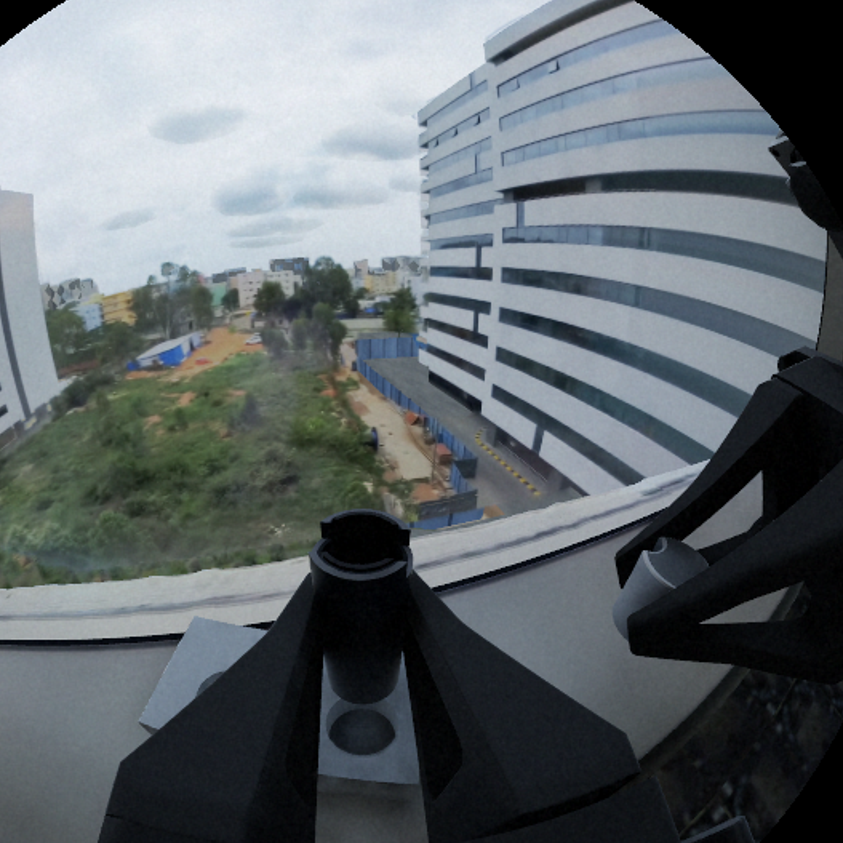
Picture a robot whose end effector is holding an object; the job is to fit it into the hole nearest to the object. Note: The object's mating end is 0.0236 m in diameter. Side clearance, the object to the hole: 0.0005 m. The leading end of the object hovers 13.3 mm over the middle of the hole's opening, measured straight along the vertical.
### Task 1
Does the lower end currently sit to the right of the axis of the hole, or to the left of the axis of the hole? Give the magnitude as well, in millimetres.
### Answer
right, 0.3 mm

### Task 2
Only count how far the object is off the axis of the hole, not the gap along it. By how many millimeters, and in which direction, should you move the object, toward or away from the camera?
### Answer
12.7 mm toward the camera

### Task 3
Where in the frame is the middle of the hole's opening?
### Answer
(362, 723)

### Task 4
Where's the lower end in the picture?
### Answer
(363, 674)

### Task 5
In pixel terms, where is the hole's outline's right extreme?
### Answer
(398, 722)

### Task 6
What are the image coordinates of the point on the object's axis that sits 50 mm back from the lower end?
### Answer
(361, 573)

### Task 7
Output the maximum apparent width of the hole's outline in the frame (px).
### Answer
73 px

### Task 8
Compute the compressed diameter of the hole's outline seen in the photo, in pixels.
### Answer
62 px

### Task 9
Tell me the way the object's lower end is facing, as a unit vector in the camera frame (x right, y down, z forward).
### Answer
[0.03, 0.85, 0.52]

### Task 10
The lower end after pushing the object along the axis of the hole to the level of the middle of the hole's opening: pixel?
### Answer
(363, 691)

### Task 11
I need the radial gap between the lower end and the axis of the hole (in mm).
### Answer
12.7 mm
